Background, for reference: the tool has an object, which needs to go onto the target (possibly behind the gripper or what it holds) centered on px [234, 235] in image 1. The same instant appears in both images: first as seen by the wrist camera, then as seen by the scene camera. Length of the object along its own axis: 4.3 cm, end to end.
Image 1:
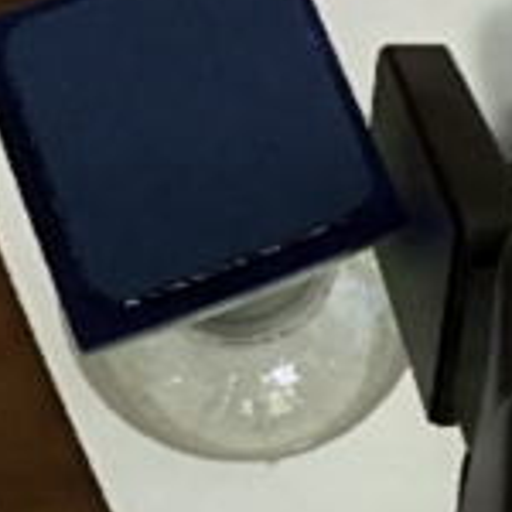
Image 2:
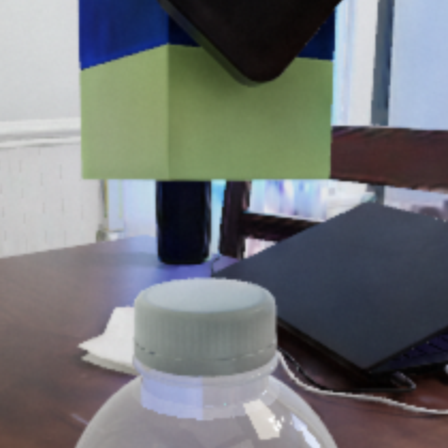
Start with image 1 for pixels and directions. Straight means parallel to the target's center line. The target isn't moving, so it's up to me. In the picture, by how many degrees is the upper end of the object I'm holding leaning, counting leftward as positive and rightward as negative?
-7°

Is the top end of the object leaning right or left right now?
Right

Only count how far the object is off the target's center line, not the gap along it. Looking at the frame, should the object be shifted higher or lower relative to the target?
Lower

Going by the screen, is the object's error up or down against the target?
The error is up on the screen.

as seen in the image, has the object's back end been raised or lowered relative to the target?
it's been lowered.

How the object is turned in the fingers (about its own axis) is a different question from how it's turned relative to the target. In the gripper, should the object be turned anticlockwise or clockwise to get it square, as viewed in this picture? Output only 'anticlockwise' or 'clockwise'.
clockwise

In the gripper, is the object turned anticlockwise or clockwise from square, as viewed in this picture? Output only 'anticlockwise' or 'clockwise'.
anticlockwise

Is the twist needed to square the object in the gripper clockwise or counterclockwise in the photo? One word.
clockwise

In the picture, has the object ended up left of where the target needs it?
Yes
